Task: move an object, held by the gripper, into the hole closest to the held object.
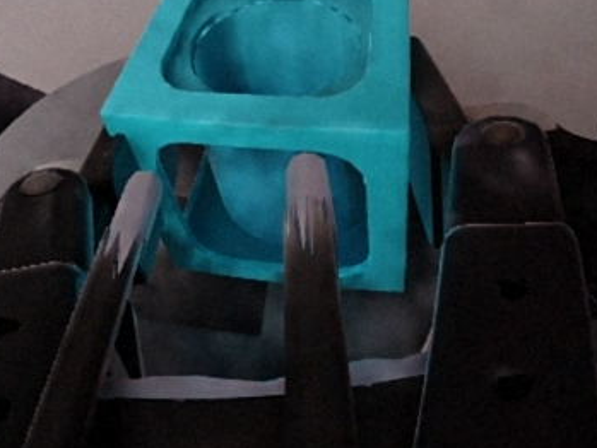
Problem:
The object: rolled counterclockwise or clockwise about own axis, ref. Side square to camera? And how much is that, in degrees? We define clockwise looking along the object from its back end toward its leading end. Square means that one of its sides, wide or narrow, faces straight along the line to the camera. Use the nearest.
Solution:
clockwise, 16.5°
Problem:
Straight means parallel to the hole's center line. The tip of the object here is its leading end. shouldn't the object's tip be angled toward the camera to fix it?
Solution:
no
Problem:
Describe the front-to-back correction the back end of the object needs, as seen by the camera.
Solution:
Leaning toward the camera
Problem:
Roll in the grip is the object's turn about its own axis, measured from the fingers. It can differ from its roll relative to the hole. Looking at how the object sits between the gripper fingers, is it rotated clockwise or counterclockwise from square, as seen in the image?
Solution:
Clockwise
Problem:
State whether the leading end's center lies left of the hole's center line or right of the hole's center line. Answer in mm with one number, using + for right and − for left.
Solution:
29.0
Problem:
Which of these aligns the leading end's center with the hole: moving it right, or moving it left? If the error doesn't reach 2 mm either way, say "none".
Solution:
left
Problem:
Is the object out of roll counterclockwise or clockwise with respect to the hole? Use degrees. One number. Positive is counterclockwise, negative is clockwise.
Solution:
-2.6
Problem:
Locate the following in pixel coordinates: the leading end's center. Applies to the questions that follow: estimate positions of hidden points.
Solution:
(302, 192)
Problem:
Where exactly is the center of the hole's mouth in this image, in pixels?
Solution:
(169, 222)
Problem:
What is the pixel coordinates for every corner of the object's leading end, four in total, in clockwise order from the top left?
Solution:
(226, 112), (409, 115), (404, 292), (173, 275)
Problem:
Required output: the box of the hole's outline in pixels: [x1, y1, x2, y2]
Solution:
[43, 133, 287, 335]
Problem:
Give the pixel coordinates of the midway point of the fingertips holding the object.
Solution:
(278, 101)
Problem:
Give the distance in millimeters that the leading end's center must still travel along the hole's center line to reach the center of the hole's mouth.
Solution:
2.8 mm
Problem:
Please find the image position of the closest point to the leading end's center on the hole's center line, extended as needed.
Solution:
(166, 216)
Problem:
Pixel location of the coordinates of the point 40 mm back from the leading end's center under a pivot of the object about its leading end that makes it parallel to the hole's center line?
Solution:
(279, 58)
